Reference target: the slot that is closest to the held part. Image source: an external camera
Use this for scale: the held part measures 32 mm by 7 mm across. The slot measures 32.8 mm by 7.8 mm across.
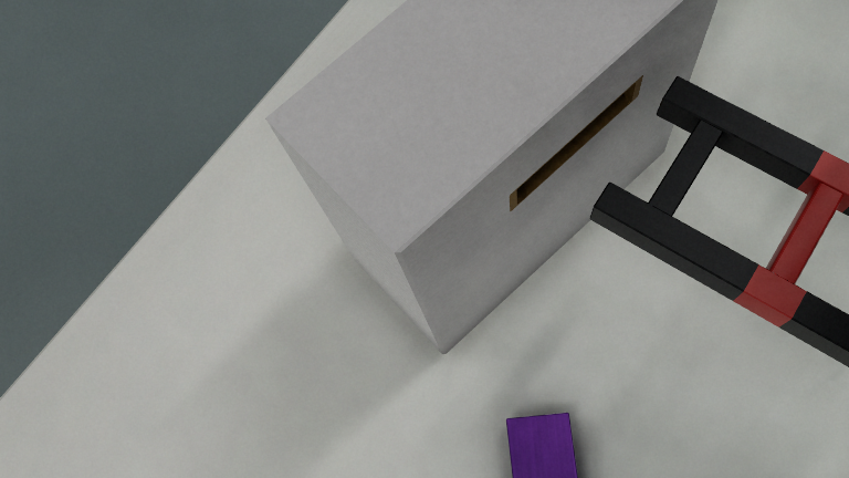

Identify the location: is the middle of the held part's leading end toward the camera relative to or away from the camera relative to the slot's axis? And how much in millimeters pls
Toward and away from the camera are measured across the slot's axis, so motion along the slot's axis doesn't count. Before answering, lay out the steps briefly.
Leading end at (633, 146), slot at (576, 143)
Gap along the axis ≈ 9.4 mm
Pushed straight in, it lands at (597, 116)
Its miss has a component of 2.4 px toward the camera
Scale that way ≈ 1.4 px/mm
Offset = 2.4 / 1.4 = 1.7 mm
Answer: toward, 1.7 mm
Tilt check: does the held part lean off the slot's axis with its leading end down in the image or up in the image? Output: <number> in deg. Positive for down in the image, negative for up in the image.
12
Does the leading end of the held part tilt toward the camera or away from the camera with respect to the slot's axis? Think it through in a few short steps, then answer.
If it were straight, the held part would be seen about 77° from end-on
It's seen about 85° from end-on
Its back end leans 85 - 77 = 8° away from the camera, so its leading end points toward the camera
Answer: toward
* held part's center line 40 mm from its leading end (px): (830, 253)
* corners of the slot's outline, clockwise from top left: (516, 189), (636, 81), (631, 101), (517, 204)
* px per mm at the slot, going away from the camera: 1.4
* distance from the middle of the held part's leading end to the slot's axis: 6.9 mm
